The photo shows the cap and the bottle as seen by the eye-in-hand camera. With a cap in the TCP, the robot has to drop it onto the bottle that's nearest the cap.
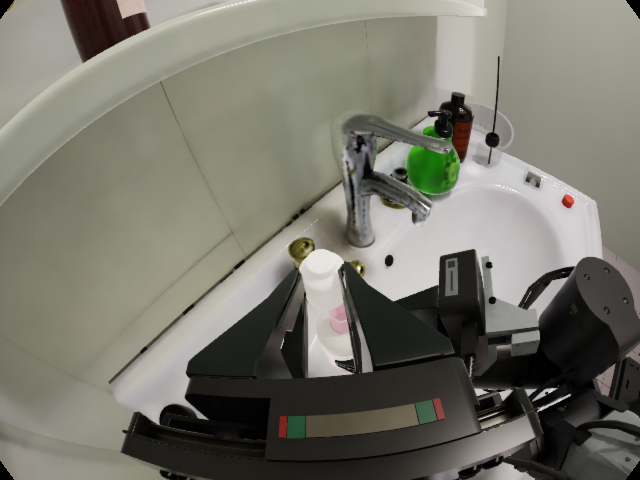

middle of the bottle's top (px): (341, 310)
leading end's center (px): (326, 290)
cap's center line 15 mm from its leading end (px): (323, 276)
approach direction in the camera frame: [0.14, 0.64, 0.76]
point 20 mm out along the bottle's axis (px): (339, 296)
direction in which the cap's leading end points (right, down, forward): [0.13, 0.63, 0.77]
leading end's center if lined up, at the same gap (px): (337, 285)
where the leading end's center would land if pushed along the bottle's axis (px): (332, 315)
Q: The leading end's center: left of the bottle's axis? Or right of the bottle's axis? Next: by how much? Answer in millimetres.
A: 6 mm left
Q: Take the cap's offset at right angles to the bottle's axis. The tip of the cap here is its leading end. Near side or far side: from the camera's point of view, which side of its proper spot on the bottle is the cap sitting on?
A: Near side
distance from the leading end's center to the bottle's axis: 7 mm
